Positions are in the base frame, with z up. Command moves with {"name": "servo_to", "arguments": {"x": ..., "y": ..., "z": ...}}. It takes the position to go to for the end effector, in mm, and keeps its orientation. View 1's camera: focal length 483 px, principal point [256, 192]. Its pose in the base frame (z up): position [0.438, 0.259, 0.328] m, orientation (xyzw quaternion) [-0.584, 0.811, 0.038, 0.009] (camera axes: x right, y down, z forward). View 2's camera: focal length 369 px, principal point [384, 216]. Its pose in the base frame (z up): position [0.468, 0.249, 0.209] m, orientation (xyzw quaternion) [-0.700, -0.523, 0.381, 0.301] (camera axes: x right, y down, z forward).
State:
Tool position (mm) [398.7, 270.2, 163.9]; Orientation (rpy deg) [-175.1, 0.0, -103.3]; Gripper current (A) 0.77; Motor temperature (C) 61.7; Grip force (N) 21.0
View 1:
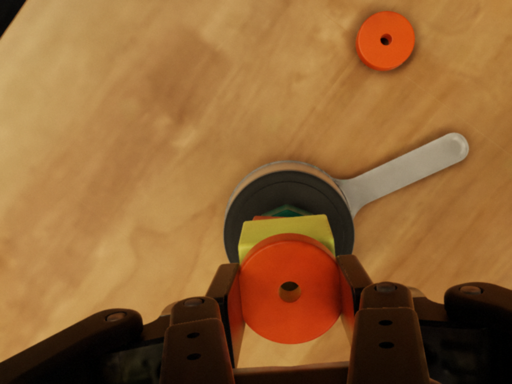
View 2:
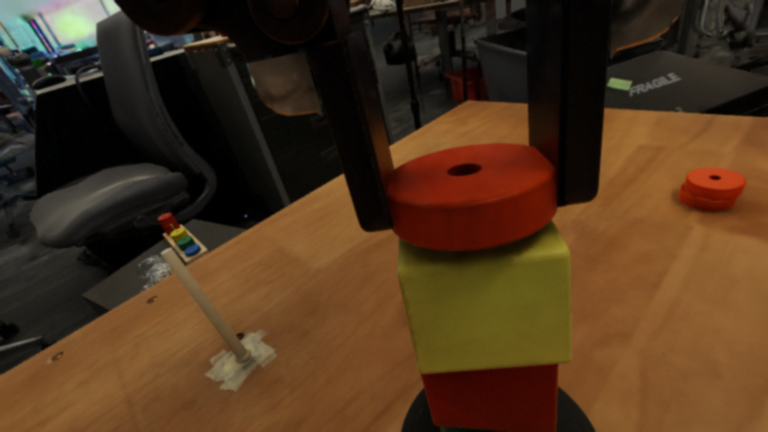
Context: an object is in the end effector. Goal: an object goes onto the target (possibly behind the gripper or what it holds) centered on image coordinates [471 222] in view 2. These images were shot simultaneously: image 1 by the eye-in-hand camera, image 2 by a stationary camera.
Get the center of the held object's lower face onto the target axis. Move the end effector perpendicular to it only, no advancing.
{"name": "servo_to", "arguments": {"x": 399.0, "y": 270.2, "z": 163.9}}
